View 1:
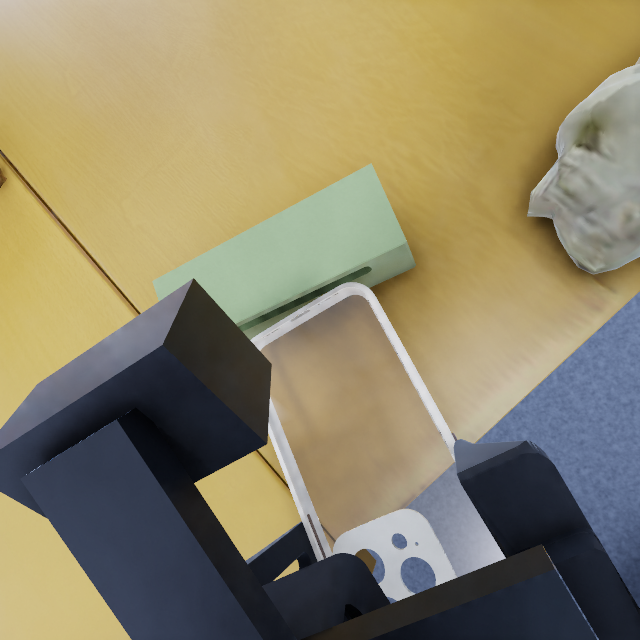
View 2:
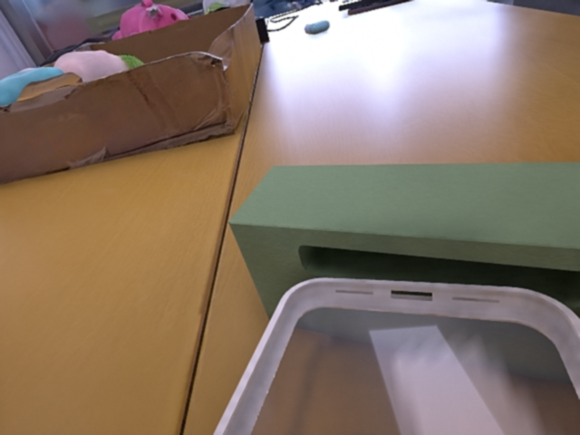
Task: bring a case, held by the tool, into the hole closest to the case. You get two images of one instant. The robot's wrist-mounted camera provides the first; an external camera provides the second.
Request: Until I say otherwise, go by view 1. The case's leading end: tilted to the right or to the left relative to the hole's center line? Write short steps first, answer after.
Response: Leading end at [298, 312]
50 mm back along its center line: [339, 402]
If it were straight, that would be at [334, 406]
The difference has a component of 6.1 px to the right
At about 2.12 px/mm, that's 6.1 / 2.12 = 2.9 mm
Its back end leans asin(2.9 / 50) = 3° that way, so its leading end points to the left
So: Left

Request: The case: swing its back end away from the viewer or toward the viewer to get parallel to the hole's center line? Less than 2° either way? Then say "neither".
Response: Away

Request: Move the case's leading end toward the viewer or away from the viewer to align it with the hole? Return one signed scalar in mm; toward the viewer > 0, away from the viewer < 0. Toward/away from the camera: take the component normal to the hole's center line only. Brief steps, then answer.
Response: View 1: leading end at [298, 312], hole at [297, 302]
View 2: leading end at [410, 290], hole at [422, 273]
Let g be the gap along the axis, d the offset away from view 1's camera, and s the offset to the right in view 1
s ≈ -1.7 mm
In view 1 it looks 4.8 mm out along the axis: 0.97 g + 0.23 d = 4.8
In view 2 it looks 5.7 mm out along the axis: 0.73 g + 0.67 d + 0.13 s = 5.7
Solving: g = 3.8 mm, d = 4.6 mm
So: 4.6

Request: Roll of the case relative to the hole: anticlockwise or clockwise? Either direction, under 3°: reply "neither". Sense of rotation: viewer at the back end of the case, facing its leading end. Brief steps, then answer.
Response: Across its leading end, its midline runs from [249, 341] to [349, 281]
Matched to the hole, that would run from [249, 341] to [349, 281]
So it's rolled about 0°
So: neither
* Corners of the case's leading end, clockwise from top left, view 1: [245, 340], [346, 278], [352, 283], [254, 343]
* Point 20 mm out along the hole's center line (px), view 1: [312, 339]
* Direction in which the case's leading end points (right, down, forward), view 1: [-0.41, -0.84, 0.36]
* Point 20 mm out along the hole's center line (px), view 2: [414, 330]
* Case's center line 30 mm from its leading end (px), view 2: [409, 375]
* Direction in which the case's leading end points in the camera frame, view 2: [0.30, -0.47, 0.83]
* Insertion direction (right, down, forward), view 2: [0.37, -0.61, 0.70]
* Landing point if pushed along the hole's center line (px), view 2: [412, 281]
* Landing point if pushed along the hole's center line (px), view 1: [295, 305]
